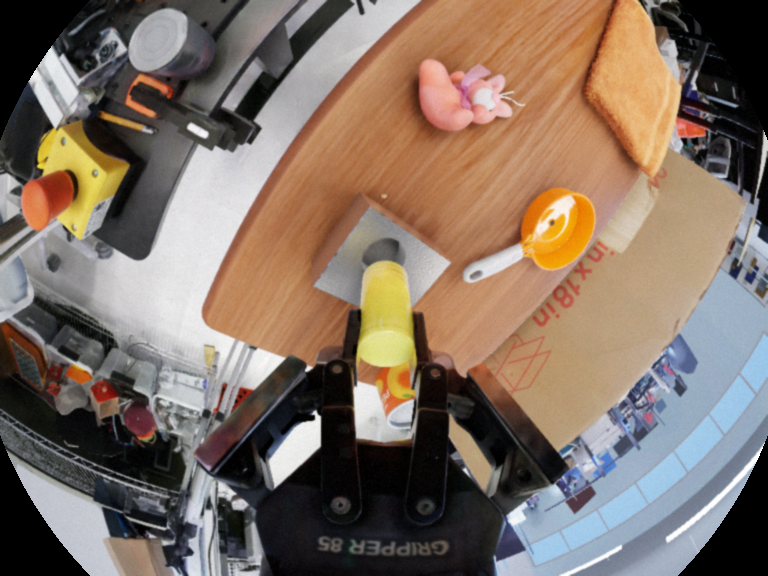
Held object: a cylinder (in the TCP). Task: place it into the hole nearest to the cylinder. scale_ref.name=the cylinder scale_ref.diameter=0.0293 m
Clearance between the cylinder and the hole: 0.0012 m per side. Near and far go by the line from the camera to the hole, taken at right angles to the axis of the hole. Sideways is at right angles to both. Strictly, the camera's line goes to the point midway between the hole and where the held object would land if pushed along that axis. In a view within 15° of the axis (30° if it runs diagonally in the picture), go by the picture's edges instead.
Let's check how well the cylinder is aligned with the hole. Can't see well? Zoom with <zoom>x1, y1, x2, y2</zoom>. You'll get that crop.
<zoom>310, 170, 520, 380</zoom>
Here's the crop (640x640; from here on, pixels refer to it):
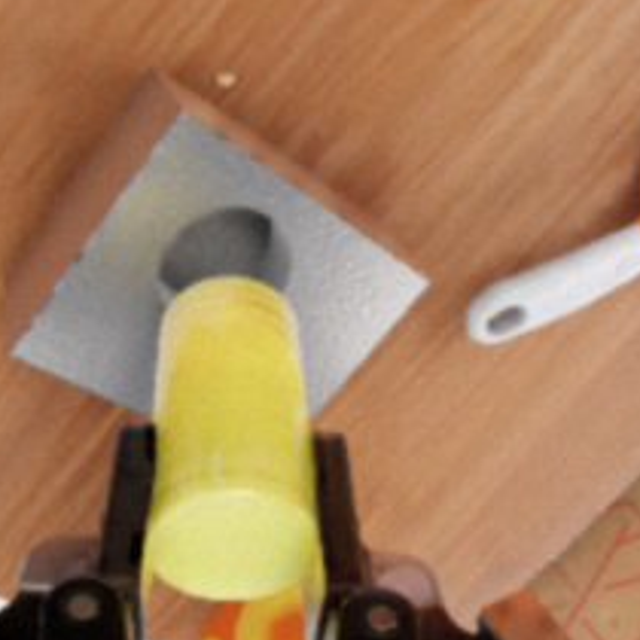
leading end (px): [229, 331]
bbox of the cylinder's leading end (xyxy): [161, 274, 296, 383]
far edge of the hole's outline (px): [252, 320]
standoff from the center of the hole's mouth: 16.8 mm
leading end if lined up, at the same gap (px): [247, 307]
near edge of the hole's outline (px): [198, 216]

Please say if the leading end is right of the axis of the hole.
no
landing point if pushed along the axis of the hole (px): [210, 293]
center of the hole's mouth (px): [226, 270]

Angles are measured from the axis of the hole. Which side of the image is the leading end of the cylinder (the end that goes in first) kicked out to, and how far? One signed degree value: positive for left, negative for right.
-15°

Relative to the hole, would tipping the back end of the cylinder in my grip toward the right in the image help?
Yes
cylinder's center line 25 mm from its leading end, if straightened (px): [263, 400]
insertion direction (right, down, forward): [-0.26, -0.56, 0.79]

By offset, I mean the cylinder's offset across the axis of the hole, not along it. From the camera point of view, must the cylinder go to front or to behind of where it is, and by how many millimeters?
To front, 3.5 mm

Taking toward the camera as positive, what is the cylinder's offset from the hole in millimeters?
-3.5 mm
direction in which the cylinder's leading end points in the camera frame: [0.00, -0.62, 0.78]
